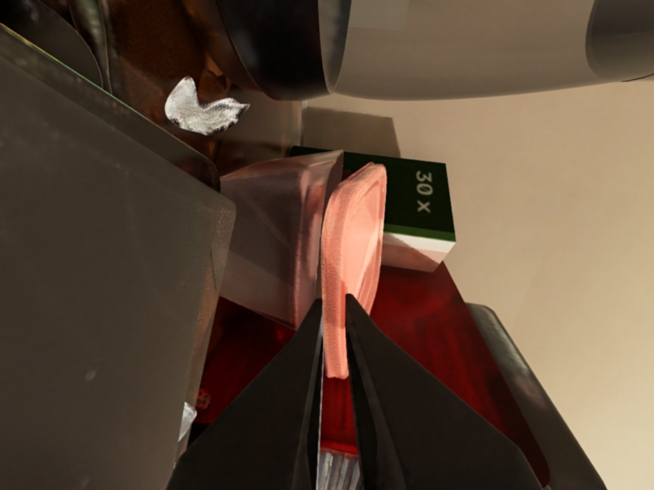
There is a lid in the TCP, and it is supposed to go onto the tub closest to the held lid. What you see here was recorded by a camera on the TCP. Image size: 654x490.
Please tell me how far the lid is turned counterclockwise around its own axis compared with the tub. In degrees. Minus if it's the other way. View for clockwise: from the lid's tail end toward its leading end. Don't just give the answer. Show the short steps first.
Across its leading end, its midline runs from (352, 326) to (356, 171)
Matched to the tub, that would run from (352, 326) to (357, 171)
So it's rolled about 0°
Answer: 0
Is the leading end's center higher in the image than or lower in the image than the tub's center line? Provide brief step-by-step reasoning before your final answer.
Leading end at (354, 259), tub at (329, 235)
Gap along the axis ≈ 17.6 mm
Pushed straight on, it lands at (326, 255)
Its miss has a component of 20.1 px down in the image
Scale that way ≈ 1.6 px/mm
Offset = 20.1 / 1.6 = 12.6 mm
Answer: lower
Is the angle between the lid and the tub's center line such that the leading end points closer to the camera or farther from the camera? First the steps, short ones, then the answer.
If it were straight, the lid would be seen about 92° from end-on
It's seen about 78° from end-on
Its tail end leans 92 - 78 = 14° closer to the camera, so its leading end points farther from the camera
Answer: farther
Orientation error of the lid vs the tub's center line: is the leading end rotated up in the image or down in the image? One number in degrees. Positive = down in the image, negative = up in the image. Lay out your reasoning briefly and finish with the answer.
Leading end at (354, 259)
10 mm back along its center line: (370, 262)
If it were straight, that would be at (371, 262)
The difference has a component of 0.2 px up in the image
At about 1.66 px/mm, that's 0.2 / 1.66 = 0.1 mm
Its tail end leans asin(0.1 / 10) = 1° that way, so its leading end points down in the image
Answer: 1
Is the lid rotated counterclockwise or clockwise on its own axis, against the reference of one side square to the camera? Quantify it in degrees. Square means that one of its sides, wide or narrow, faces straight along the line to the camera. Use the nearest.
29° counterclockwise
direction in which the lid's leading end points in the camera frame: [-0.94, -0.13, 0.32]
